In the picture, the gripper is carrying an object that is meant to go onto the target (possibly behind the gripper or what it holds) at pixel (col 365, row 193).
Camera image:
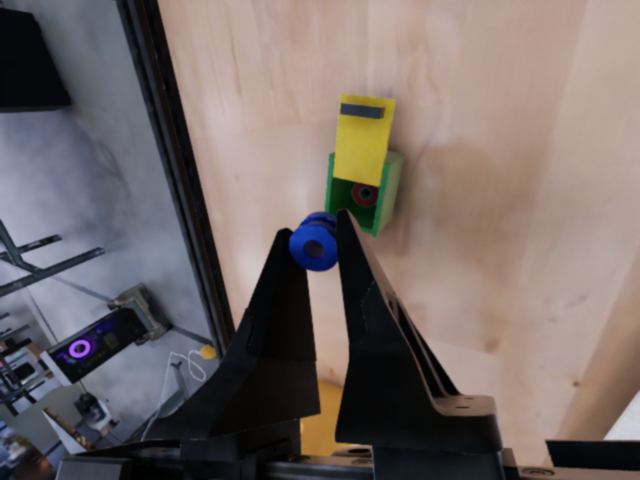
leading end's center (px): x=323, y=233
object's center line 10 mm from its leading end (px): x=316, y=244
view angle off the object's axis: 30 degrees
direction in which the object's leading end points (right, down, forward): [0.27, -0.45, 0.85]
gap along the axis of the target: 70.4 mm
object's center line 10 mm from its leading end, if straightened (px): x=312, y=243
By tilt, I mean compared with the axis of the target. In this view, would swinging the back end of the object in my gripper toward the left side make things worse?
No
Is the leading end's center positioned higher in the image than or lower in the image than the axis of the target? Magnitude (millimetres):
higher, 3.7 mm
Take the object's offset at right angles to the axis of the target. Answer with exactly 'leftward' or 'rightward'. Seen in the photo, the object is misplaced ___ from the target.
rightward
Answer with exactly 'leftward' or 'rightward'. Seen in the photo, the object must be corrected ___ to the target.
leftward
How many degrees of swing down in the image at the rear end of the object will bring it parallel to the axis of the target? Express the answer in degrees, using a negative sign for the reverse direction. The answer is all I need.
-1
